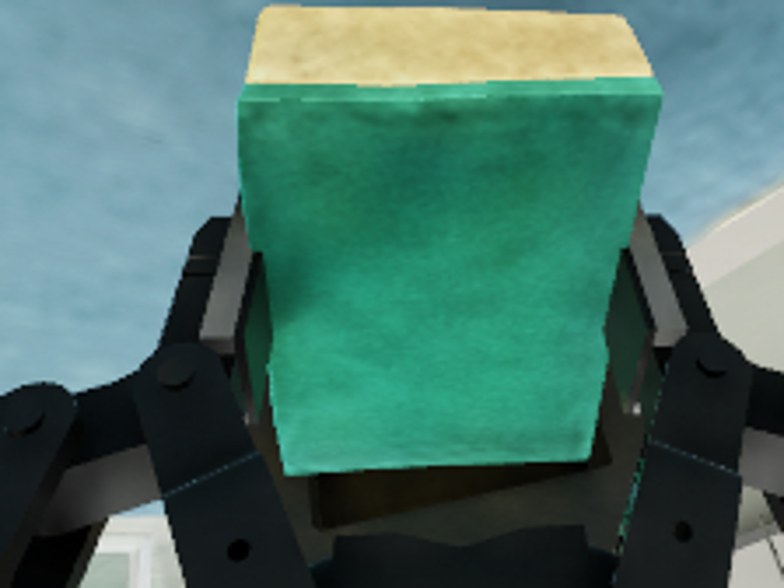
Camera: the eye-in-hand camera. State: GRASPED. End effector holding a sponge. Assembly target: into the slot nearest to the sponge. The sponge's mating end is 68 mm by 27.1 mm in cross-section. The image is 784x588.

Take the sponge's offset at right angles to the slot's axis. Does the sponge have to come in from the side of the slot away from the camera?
Yes
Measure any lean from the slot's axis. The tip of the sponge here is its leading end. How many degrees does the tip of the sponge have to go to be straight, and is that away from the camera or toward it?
15°, away from the camera
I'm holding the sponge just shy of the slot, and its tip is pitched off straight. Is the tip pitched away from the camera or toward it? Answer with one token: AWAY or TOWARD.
TOWARD
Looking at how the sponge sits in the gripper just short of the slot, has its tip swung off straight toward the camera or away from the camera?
Its tip has swung 15° toward the camera.
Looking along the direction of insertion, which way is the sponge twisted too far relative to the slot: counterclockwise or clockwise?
clockwise
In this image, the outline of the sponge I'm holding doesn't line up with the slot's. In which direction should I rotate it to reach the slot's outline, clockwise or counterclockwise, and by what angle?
Counterclockwise, 9°.
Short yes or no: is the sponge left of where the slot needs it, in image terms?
Yes
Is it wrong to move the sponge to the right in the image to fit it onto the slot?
No
